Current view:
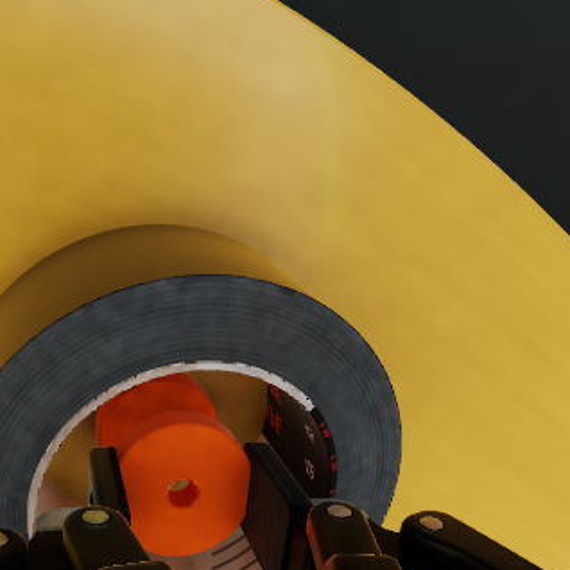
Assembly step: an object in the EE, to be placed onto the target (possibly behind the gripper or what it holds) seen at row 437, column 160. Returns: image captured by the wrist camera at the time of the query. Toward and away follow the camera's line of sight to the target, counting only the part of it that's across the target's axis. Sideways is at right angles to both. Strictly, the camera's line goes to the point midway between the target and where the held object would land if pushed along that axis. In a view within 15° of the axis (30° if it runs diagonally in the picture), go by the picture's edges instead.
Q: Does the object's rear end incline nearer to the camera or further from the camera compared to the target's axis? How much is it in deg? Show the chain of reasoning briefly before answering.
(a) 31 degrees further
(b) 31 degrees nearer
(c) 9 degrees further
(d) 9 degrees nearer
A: If it were straight, the object would be seen about 36° from end-on
It's seen about 27° from end-on
Its rear end leans 36 - 27 = 9° nearer to the camera, so its leading end points further from the camera
Answer: d
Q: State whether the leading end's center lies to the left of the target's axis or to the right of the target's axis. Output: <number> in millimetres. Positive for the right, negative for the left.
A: -0.2
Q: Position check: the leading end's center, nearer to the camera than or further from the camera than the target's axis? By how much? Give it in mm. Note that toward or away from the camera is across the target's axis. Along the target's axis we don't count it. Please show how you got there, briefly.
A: Leading end at (176, 476), target at (160, 437)
Gap along the axis ≈ 28.0 mm
Pushed straight on, it lands at (153, 423)
Its miss has a component of 15.1 px nearer to the camera
Scale that way ≈ 2.93 px/mm
Offset = 15.1 / 2.93 = 5.2 mm
Answer: Nearer, 5.2 mm
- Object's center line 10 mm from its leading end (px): (183, 494)
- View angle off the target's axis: 33 degrees
